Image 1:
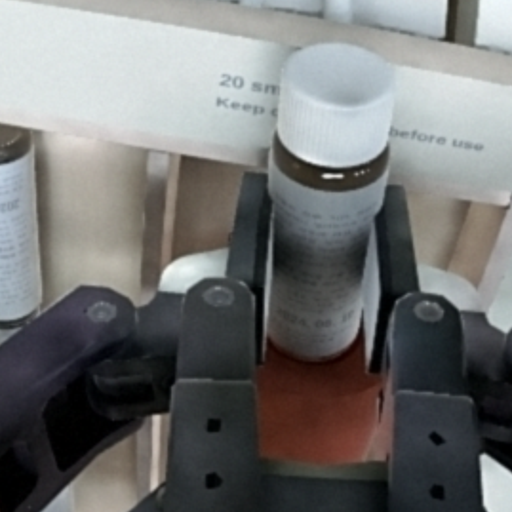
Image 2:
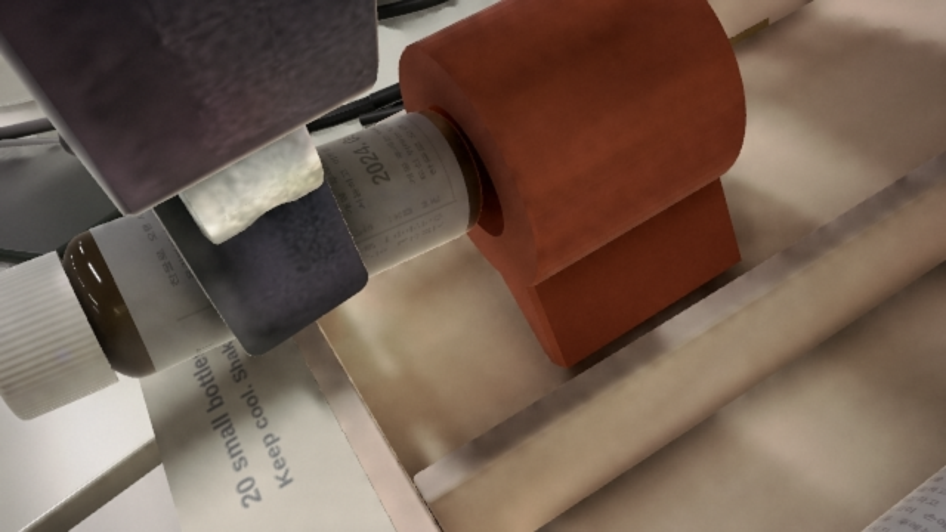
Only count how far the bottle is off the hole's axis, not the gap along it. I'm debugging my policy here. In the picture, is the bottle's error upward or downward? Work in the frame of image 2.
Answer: Upward
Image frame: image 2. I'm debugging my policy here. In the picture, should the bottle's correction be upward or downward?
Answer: Downward
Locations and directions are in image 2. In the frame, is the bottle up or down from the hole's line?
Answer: It's up from the line in the frame.
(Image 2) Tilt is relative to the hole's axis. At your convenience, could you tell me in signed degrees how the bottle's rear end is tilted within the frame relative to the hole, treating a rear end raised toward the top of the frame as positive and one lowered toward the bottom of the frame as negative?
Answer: +5°
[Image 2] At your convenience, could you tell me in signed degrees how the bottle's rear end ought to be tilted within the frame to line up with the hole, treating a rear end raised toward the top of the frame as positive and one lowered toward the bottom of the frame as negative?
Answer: -5°
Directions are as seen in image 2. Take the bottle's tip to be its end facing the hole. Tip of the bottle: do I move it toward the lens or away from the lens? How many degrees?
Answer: Toward the lens, 11°
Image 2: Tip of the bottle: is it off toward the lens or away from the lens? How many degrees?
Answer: Away from the lens, 11°
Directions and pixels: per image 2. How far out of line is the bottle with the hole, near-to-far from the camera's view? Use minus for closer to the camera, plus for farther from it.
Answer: -1.5 mm
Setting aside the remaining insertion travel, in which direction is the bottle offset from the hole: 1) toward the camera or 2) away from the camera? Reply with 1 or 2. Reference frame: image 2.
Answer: 1
